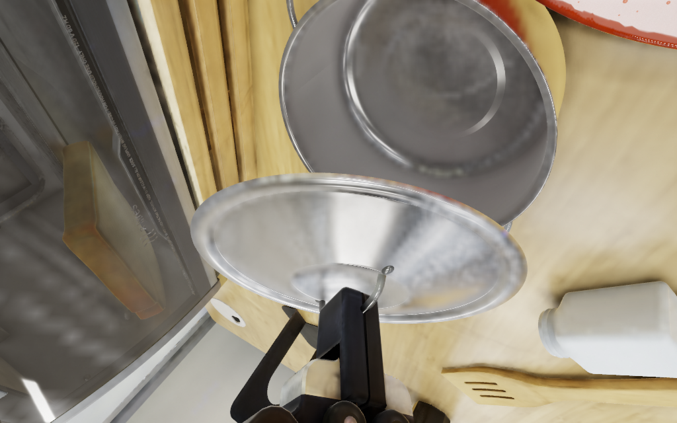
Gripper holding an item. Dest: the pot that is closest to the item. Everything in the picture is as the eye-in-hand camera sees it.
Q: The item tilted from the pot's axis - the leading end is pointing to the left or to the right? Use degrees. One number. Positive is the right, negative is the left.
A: -23
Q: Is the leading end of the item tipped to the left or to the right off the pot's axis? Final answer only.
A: Left
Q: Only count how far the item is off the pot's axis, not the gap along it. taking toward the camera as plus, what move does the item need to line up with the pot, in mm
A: +21.0 mm
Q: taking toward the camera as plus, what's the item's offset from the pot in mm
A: -21.0 mm
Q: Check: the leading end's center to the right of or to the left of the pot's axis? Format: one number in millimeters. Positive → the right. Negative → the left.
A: 15.6
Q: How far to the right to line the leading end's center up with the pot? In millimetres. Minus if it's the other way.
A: -15.6
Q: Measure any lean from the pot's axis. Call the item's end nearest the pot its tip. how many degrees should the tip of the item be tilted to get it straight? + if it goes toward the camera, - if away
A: -2°
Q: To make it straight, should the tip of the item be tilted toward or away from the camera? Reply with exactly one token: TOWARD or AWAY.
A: AWAY
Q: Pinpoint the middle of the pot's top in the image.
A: x=393, y=140
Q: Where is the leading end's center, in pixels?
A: x=351, y=267
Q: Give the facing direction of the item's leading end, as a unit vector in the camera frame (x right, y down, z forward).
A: [0.15, -0.84, 0.53]
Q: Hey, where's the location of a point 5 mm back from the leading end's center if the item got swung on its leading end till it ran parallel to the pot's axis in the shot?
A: x=345, y=277
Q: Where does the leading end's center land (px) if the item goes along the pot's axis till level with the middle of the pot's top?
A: x=402, y=188
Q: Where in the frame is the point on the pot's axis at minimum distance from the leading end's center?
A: x=333, y=219
